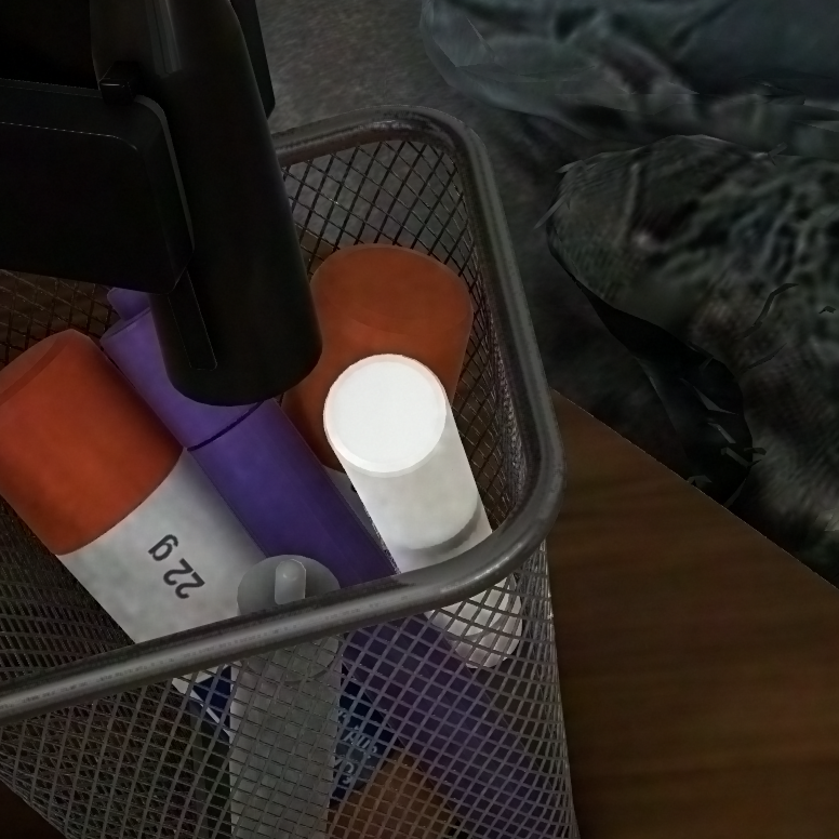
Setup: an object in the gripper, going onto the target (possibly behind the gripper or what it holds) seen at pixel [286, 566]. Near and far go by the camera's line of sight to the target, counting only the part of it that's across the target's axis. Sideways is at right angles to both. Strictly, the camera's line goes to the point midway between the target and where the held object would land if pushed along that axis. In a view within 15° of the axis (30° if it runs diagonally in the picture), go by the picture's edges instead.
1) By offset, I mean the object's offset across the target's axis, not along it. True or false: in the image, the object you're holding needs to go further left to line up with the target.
True

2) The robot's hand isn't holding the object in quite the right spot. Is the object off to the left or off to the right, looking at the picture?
It's off to the right.

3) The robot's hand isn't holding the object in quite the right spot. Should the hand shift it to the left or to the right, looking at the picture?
It should shift it to the left.

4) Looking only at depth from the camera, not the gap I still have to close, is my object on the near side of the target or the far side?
It's on the near side.

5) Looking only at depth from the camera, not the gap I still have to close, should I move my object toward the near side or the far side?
Toward the far side.

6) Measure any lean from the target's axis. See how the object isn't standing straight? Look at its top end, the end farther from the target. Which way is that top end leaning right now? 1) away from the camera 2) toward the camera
1

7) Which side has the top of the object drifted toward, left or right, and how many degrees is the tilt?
Right, 9°
